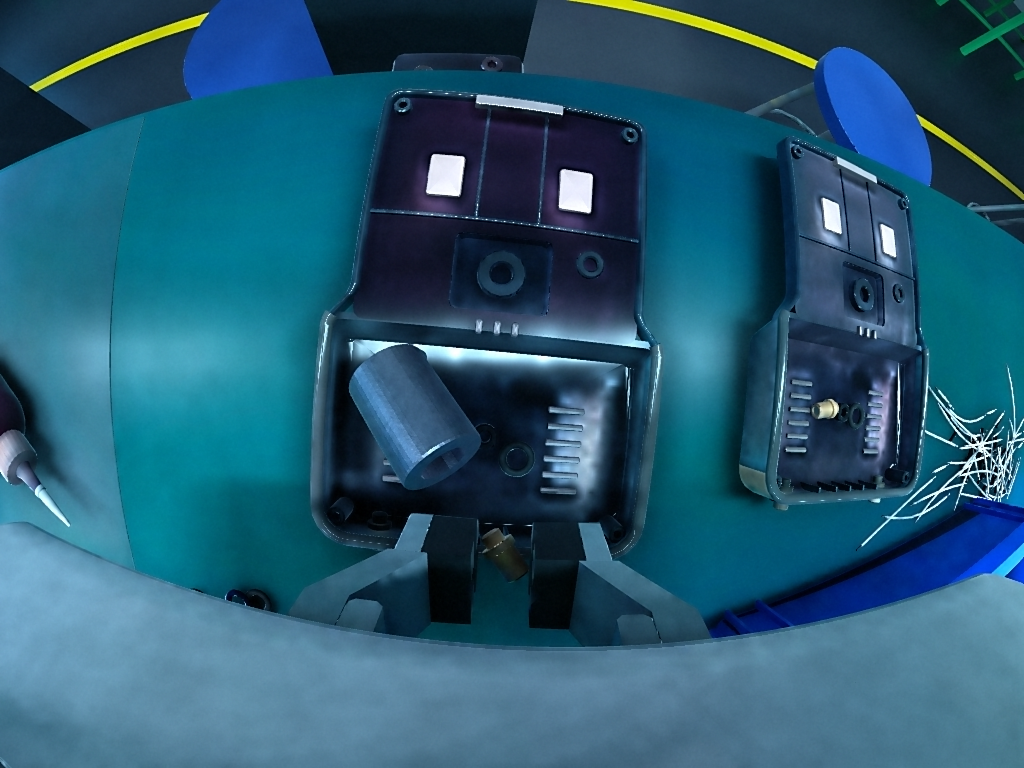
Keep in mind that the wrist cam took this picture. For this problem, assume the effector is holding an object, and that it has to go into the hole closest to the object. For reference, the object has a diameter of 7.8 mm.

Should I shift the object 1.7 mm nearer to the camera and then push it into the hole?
No. That move goes the wrong way. Swing the object's tail end 13.5 degrees nearer to the camera, pivoting on its leading end. Move the object 1.7 mm further from the camera. Then guide it straight in.

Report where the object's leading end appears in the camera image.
(488, 532)

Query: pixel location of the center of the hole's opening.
(443, 463)

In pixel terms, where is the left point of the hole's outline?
(421, 477)

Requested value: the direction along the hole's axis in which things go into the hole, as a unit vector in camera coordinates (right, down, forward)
[-0.57, -0.73, 0.37]

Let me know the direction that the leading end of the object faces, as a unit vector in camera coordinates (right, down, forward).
[-0.55, -0.82, 0.15]

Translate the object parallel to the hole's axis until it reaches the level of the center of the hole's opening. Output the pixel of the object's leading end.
(441, 462)
